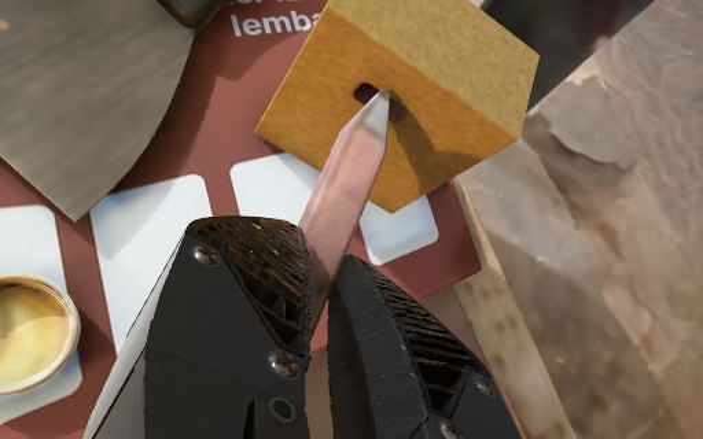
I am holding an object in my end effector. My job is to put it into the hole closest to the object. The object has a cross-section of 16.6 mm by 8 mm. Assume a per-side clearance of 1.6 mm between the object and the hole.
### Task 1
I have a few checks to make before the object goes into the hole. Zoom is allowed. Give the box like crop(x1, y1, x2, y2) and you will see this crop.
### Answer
crop(270, 40, 530, 300)
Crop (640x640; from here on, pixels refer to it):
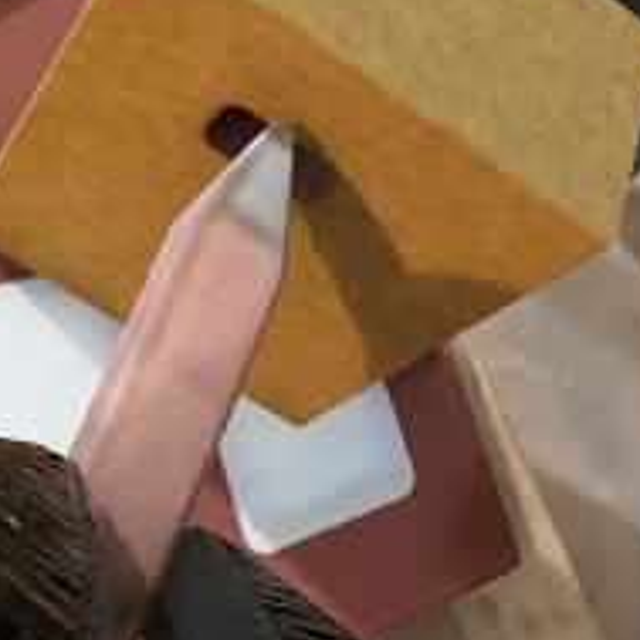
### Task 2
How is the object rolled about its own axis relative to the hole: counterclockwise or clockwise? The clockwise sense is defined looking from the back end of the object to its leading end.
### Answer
clockwise
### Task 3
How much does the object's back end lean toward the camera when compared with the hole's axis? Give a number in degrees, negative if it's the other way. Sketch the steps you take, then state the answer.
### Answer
If it were straight, the object would be seen about 48° from end-on
It's seen about 54° from end-on
Its back end leans 54 - 48 = 6° away from the camera, so its leading end points toward the camera
Answer: -6
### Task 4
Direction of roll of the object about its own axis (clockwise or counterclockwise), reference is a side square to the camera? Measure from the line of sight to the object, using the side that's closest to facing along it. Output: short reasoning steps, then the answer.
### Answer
Across its leading end, its midline runs from (271, 118) to (294, 135)
Square to the camera, that would run from (269, 121) to (296, 133)
So it's rolled about 20° clockwise
Answer: clockwise
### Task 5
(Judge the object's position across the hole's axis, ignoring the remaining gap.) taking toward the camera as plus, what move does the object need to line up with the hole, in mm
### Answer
-10.7 mm
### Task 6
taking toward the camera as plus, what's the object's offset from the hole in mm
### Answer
+10.7 mm
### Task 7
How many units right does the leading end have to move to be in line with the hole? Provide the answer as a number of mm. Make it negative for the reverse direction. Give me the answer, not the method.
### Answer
-0.3
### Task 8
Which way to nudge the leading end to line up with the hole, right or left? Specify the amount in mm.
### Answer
left, 0.3 mm
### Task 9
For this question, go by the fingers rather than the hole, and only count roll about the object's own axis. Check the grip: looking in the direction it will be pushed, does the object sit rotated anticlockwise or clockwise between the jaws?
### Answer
It sits rotated clockwise between the jaws.
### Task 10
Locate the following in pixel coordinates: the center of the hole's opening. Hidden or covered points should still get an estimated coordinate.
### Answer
(268, 155)
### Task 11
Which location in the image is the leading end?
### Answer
(282, 127)
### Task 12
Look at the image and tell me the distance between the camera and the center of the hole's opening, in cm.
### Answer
18.1 cm
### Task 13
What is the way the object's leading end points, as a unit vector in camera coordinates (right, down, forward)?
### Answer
[0.36, -0.87, 0.35]
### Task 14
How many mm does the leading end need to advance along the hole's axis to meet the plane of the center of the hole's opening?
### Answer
3.5 mm
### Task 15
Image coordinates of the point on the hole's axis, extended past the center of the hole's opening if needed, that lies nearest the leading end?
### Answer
(261, 172)
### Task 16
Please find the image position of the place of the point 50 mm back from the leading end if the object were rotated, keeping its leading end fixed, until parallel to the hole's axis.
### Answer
(155, 417)
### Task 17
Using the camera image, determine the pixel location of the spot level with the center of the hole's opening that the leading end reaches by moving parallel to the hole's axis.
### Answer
(290, 109)
